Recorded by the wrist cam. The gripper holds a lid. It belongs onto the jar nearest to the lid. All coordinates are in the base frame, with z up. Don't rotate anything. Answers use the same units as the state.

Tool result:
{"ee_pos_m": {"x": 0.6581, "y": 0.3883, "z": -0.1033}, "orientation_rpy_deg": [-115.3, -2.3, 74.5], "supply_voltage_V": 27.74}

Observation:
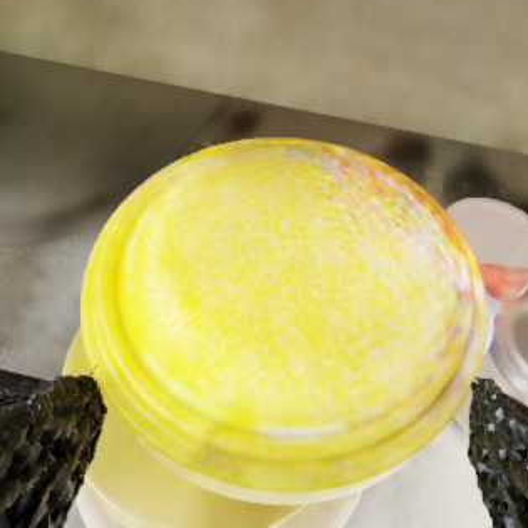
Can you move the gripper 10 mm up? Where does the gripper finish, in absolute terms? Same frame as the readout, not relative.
{"x": 0.6581, "y": 0.3883, "z": -0.0933}

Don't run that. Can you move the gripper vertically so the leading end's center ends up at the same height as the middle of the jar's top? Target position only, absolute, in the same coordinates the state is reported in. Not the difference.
{"x": 0.6581, "y": 0.3883, "z": -0.1258}

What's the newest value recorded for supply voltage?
27.74 V
